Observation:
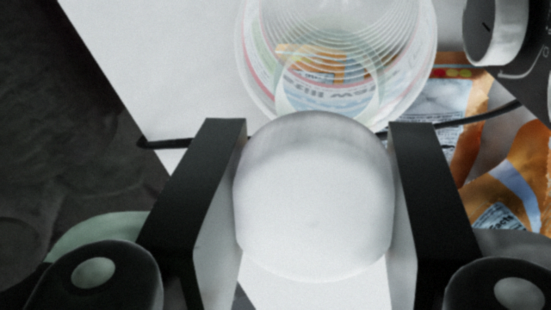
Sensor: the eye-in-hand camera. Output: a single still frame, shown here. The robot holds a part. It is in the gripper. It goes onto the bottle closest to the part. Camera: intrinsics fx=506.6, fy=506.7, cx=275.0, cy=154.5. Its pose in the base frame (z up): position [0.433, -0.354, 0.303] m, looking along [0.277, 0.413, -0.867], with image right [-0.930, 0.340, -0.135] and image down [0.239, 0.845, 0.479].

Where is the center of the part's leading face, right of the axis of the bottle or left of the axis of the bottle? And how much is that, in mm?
0 mm

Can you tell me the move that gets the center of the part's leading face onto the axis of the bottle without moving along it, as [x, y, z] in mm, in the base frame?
[-0.5, -0.2, 0.0]

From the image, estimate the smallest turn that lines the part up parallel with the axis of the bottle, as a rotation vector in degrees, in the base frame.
[1, 2, 0]

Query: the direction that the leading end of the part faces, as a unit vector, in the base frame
[0.03, -0.02, -1.00]

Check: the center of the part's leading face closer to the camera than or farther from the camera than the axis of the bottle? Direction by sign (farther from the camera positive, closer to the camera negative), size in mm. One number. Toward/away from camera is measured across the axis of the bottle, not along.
0

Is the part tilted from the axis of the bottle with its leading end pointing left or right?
left

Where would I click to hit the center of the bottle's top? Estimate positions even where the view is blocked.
(328, 85)

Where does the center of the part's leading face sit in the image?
(314, 182)

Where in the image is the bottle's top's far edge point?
(321, 135)

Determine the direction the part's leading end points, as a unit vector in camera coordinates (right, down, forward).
[0.10, -0.49, 0.87]

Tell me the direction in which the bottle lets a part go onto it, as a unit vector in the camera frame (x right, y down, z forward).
[0.14, -0.48, 0.87]

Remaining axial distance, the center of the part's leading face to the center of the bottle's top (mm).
45 mm

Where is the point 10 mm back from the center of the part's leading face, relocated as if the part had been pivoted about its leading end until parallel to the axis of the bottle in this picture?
(309, 216)

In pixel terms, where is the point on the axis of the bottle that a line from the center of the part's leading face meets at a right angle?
(316, 181)

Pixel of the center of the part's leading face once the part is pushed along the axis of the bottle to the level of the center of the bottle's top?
(326, 86)

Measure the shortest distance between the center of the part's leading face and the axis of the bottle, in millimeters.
0 mm
